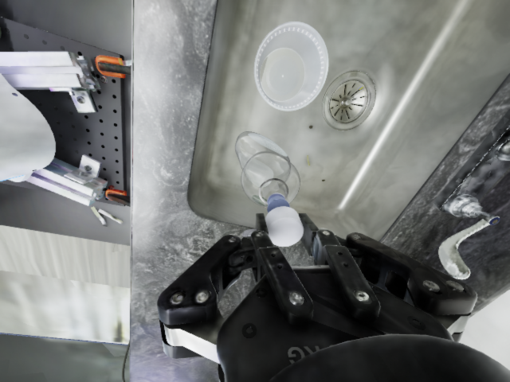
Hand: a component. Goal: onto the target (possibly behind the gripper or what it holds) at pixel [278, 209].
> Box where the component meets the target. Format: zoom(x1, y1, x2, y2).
zoom(210, 170, 310, 270)
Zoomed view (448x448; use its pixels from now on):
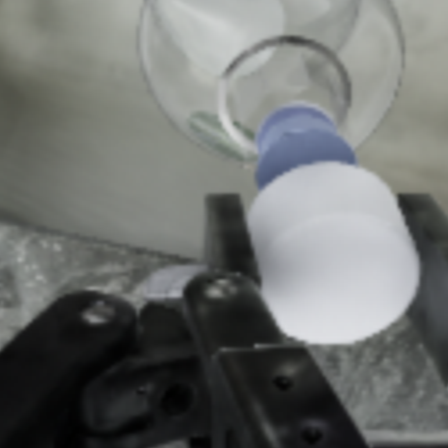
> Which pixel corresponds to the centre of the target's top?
(307, 174)
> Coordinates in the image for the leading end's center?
(321, 227)
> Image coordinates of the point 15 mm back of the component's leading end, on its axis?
(335, 275)
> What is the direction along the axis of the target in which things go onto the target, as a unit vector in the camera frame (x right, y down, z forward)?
[-0.04, -0.45, 0.89]
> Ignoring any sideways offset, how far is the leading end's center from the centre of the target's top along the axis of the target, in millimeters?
2 mm
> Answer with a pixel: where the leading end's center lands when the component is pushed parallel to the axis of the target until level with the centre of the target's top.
(320, 222)
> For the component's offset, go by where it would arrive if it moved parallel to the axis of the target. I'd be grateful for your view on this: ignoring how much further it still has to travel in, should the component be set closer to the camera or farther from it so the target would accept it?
closer
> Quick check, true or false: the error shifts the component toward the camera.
False
